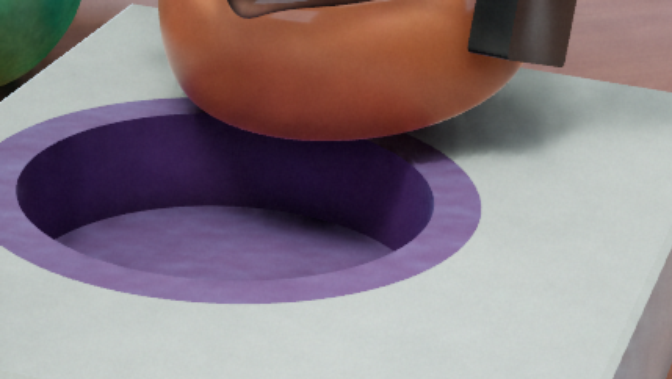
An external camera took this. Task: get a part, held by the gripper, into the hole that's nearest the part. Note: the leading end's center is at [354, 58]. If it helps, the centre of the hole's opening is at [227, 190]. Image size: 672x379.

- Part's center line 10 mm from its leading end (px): [348, 3]
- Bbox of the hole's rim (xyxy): [17, 113, 434, 280]
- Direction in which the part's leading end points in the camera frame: [0.06, 0.83, 0.55]
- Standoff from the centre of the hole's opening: 7.6 mm
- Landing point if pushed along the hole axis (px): [351, 101]
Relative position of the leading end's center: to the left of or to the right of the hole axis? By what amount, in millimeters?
18.7 mm right
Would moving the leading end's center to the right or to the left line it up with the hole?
Left
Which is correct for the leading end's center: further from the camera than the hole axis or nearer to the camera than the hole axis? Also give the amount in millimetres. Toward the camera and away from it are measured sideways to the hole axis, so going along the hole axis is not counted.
39.5 mm further
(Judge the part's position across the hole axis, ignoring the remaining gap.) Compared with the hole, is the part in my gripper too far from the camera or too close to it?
It's too far from the camera.
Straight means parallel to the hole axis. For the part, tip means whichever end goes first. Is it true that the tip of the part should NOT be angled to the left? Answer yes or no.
no
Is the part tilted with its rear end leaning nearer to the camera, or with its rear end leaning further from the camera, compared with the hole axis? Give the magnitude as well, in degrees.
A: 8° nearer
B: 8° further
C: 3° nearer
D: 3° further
A
